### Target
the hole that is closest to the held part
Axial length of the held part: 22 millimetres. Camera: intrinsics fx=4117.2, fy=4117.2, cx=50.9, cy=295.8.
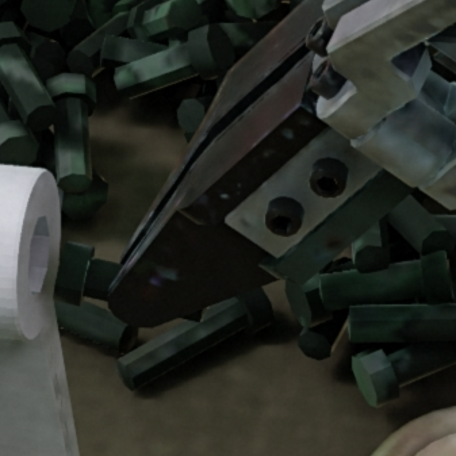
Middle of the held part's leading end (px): (60, 270)
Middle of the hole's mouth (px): (39, 255)
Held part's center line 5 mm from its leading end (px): (94, 278)
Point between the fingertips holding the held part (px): (118, 306)
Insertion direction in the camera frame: [-0.97, -0.10, 0.24]
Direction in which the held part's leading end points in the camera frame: [-0.97, -0.22, 0.10]
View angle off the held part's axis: 84°
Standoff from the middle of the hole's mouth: 3.0 mm
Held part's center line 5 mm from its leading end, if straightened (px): (94, 274)
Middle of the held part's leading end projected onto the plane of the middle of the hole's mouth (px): (40, 268)

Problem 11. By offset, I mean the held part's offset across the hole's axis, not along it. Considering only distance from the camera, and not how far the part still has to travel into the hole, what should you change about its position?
Move it closer to the camera

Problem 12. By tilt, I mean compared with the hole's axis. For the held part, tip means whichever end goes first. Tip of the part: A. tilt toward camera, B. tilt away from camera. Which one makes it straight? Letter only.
B

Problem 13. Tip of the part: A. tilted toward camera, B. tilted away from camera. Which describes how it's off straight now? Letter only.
A

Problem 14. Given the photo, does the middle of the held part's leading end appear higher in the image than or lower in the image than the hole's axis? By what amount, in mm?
1.9 mm lower

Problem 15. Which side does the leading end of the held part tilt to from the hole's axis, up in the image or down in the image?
Up

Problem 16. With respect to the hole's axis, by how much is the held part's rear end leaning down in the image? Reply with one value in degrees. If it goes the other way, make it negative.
+7
